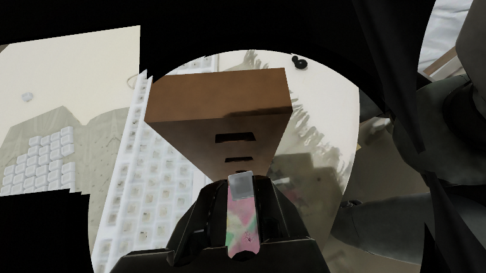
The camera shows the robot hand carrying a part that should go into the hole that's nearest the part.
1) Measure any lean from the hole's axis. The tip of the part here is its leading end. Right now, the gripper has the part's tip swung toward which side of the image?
Left
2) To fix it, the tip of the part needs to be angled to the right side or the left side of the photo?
It needs to be angled to the right side.
